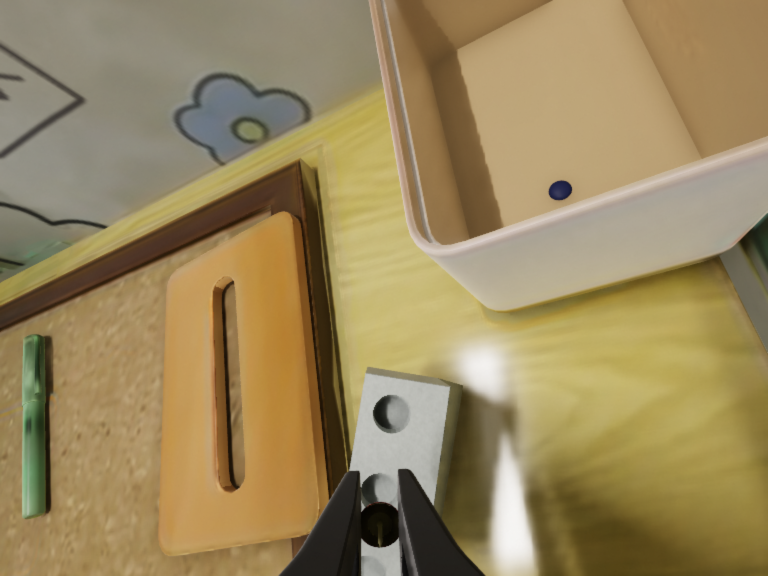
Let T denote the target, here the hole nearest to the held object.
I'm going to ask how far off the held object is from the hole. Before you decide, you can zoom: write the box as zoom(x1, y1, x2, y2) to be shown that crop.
zoom(290, 406, 460, 576)
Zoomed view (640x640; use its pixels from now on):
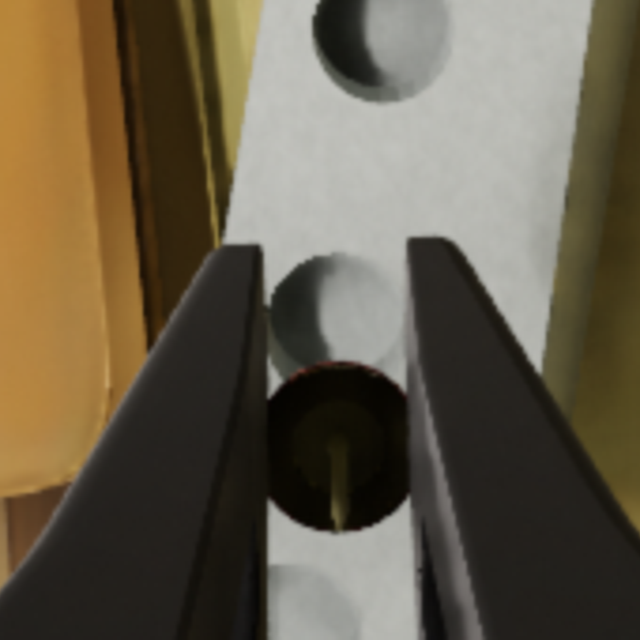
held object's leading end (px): [338, 426]
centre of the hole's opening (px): [337, 329]
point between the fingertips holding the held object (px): [336, 318]
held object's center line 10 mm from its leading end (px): [339, 523]
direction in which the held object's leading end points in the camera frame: [-0.02, -0.01, 1.00]
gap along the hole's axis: 34 mm
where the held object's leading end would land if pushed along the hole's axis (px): [335, 259]
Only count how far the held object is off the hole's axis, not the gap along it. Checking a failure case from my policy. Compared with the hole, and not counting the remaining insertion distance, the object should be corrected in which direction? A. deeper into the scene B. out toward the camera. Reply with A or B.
A
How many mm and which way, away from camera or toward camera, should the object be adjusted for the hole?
6 mm away from the camera.
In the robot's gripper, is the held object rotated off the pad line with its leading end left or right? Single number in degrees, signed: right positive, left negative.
-0.2
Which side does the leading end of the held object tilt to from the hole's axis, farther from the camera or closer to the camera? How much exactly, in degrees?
closer, 7.6 degrees
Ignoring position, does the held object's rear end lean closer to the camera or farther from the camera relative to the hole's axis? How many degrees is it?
farther, 7.6 degrees
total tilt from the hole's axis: 7.6 degrees
